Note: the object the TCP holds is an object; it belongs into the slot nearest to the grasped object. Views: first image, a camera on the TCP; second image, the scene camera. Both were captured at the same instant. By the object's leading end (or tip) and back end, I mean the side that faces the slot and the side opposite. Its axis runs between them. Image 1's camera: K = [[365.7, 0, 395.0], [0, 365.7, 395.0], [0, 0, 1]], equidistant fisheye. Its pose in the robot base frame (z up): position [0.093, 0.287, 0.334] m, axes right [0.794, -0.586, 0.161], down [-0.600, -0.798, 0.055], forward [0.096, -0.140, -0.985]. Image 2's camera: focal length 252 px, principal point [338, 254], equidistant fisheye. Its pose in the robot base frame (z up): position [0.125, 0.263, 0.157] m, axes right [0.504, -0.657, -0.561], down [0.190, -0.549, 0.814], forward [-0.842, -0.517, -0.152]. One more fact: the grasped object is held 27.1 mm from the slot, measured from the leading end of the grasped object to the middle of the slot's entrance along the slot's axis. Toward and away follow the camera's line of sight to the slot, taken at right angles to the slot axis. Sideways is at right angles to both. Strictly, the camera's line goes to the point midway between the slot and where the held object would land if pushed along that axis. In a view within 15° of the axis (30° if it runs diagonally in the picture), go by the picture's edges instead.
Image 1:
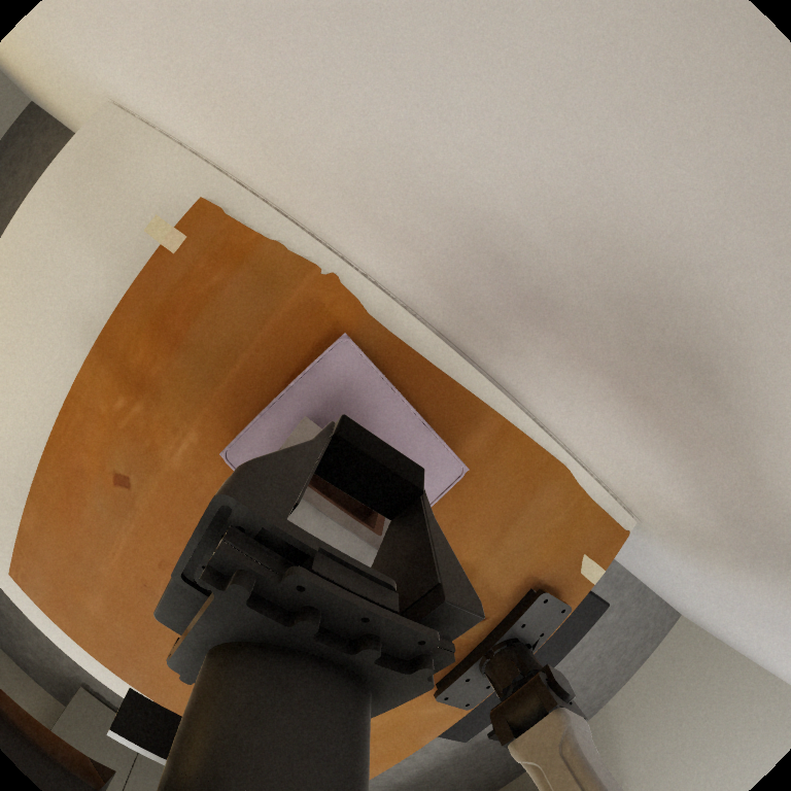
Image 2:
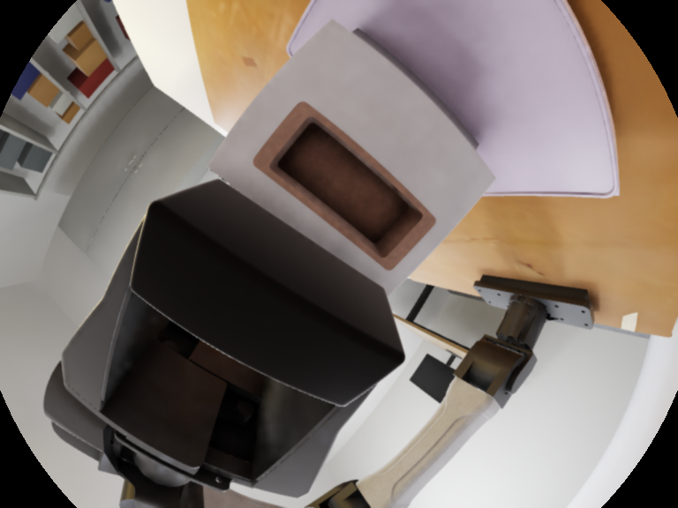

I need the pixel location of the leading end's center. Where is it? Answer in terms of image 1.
[353, 484]
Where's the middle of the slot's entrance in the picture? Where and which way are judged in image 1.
[342, 493]
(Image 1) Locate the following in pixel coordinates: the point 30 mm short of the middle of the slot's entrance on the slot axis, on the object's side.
[372, 462]
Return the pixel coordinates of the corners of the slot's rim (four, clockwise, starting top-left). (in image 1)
[312, 456], [379, 506], [374, 529], [300, 477]
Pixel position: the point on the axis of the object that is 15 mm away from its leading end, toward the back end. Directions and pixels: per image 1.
[370, 466]
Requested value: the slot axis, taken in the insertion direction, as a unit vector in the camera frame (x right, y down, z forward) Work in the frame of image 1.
[-0.63, 0.69, 0.35]
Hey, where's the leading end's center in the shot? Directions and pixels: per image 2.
[283, 264]
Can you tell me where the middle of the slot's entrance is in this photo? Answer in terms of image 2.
[350, 190]
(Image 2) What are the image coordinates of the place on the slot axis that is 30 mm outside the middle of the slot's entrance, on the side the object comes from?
[364, 208]
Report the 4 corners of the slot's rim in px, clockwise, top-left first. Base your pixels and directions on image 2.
[310, 114], [424, 215], [383, 259], [267, 167]
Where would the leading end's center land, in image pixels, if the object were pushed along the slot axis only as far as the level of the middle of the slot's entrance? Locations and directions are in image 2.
[294, 232]
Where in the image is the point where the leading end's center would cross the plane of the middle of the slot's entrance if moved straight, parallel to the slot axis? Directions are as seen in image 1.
[324, 512]
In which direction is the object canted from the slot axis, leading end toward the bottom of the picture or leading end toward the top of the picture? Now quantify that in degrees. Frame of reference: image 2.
1 deg up
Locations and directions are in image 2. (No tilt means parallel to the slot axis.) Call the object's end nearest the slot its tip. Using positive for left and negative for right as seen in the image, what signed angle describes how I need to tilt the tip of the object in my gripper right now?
3°
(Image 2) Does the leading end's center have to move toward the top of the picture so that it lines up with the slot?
Yes
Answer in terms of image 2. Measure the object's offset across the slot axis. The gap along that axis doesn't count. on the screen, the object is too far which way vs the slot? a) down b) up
a
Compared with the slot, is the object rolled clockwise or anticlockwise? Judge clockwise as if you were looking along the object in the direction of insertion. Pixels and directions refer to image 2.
Anticlockwise
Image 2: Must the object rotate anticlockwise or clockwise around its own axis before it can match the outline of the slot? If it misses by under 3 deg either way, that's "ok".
Clockwise
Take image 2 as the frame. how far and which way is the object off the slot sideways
19.1 mm left
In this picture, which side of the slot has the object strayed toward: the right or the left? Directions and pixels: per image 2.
It has strayed toward the left.
